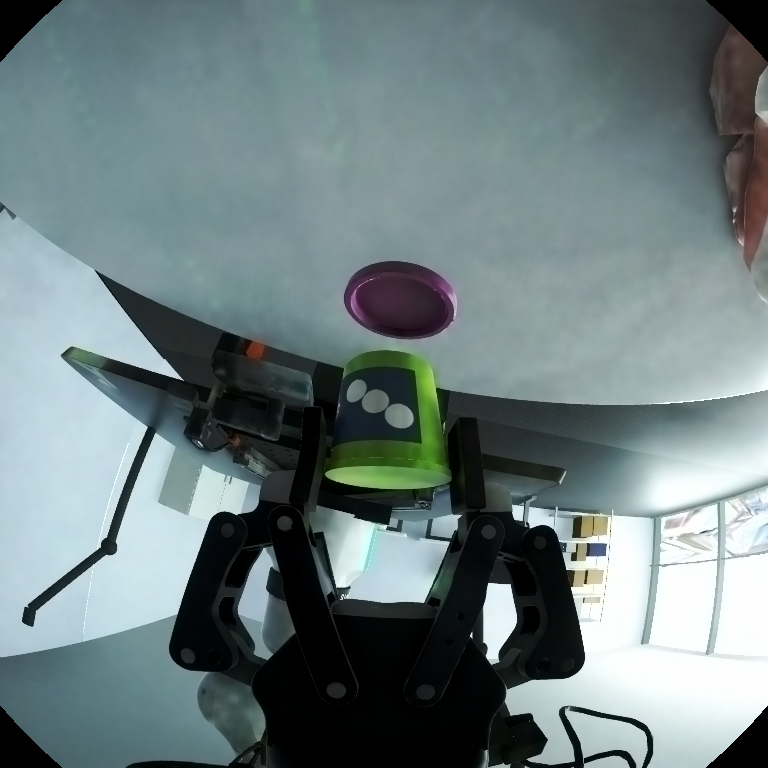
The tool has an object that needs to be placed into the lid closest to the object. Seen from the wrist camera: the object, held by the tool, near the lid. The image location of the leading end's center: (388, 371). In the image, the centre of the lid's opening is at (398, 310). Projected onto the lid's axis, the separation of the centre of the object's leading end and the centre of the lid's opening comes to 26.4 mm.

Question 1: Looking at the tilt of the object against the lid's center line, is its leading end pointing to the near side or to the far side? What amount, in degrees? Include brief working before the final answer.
Leading end at (388, 371)
30 mm back along its center line: (385, 438)
If it were straight, that would be at (374, 437)
The difference has a component of 0.4 px to the near side
At about 0.74 px/mm, that's 0.4 / 0.74 = 0.5 mm
Its tail end leans asin(0.5 / 30) = 1° that way, so its leading end points to the far side
So: far side, 1 degree

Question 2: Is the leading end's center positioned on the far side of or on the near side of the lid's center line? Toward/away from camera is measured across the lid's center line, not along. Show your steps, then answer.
Leading end at (388, 371), lid at (398, 310)
Gap along the axis ≈ 26.4 mm
Pushed straight in, it lands at (398, 322)
Its miss has a component of 12.6 px to the far side
Scale that way ≈ 1.33 px/mm
Offset = 12.6 / 1.33 = 9.5 mm
So: far side

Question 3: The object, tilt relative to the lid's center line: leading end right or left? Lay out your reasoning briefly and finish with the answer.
Leading end at (388, 371)
30 mm back along its center line: (385, 438)
If it were straight, that would be at (374, 437)
The difference has a component of 11.1 px right
At about 2.55 px/mm, that's 11.1 / 2.55 = 4.4 mm
Its tail end leans asin(4.4 / 30) = 8° that way, so its leading end points left
So: left

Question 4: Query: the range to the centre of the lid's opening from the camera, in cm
15.4 cm

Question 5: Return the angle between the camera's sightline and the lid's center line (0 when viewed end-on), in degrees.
52 degrees

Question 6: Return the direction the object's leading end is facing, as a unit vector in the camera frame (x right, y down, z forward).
[0.04, -0.89, 0.45]

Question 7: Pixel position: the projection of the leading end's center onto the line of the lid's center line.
(387, 360)

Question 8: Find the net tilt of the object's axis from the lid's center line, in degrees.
8 degrees
